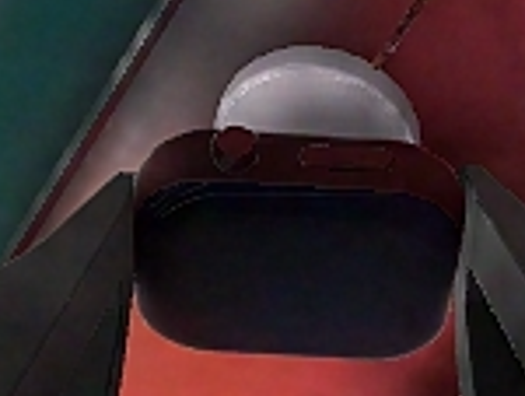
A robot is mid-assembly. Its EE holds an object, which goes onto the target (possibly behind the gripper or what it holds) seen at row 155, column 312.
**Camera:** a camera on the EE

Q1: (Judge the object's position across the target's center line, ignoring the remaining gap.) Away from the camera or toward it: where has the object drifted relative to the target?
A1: Away from it
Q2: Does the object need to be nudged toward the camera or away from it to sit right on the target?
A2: Toward it
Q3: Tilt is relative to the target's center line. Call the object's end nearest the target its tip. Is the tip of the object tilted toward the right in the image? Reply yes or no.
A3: no
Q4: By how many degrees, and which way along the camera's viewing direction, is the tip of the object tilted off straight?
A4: 12.6° toward the camera
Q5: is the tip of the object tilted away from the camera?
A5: no
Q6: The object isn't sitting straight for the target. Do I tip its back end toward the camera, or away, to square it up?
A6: Toward
